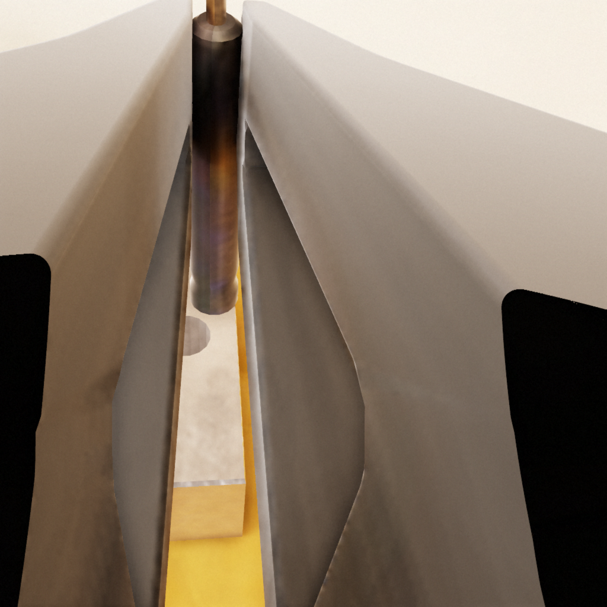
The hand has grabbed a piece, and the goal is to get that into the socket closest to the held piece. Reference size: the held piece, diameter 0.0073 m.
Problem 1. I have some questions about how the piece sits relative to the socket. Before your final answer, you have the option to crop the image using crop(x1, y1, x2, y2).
crop(0, 130, 340, 470)
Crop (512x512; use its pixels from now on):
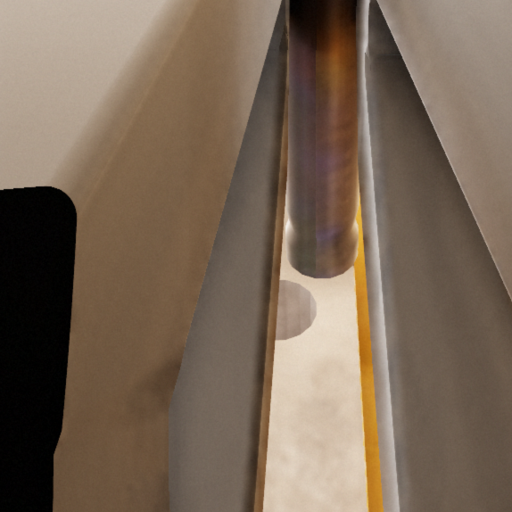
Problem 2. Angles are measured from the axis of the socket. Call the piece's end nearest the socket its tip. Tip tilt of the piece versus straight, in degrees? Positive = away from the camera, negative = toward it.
+3°
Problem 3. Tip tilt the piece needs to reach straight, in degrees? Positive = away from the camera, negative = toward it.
-3°
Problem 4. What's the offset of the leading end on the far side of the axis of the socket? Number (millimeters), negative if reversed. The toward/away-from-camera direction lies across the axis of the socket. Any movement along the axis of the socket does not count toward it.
-3
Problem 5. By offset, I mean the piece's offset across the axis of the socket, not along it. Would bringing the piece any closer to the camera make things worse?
Yes
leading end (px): (321, 254)
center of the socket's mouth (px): (277, 309)
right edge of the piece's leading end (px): (357, 253)
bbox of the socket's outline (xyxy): [237, 279, 316, 340]
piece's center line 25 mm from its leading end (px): (322, 71)
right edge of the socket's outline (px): (317, 308)
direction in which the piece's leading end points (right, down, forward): [-0.10, 0.62, 0.78]
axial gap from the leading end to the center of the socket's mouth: 13 mm
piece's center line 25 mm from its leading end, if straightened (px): (321, 60)
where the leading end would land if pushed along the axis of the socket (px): (322, 329)
